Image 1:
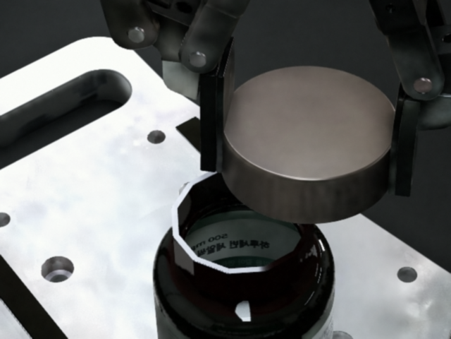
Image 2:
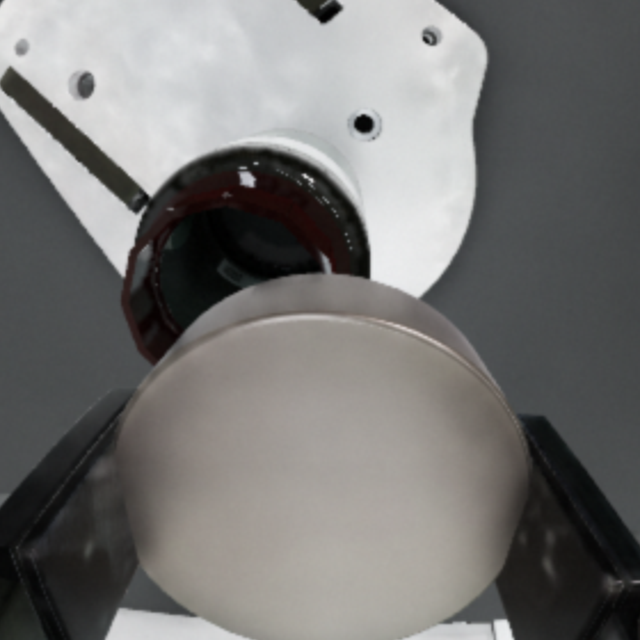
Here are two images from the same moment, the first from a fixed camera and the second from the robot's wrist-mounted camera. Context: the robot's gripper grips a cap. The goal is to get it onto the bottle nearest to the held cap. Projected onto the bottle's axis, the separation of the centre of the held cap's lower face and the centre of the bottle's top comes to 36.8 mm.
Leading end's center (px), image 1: [307, 164]
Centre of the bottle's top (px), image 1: [242, 217]
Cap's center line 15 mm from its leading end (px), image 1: [308, 127]
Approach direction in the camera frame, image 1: [0.02, 0.67, 0.74]
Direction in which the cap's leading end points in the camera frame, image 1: [0.00, 0.75, 0.67]
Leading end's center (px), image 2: [322, 449]
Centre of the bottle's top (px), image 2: [225, 309]
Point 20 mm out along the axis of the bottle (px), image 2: [202, 353]
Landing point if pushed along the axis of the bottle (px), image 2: [329, 341]
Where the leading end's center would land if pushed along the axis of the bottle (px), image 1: [305, 239]

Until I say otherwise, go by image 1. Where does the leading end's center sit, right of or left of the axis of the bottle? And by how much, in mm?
Right, 21 mm

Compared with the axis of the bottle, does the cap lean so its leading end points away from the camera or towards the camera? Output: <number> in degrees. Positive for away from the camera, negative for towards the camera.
-6

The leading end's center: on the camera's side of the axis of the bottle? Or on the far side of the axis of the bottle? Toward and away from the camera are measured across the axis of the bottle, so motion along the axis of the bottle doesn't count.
Camera's side

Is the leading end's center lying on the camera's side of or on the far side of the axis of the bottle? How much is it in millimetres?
Camera's side, 10 mm

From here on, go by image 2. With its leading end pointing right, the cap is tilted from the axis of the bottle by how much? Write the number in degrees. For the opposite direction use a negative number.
1
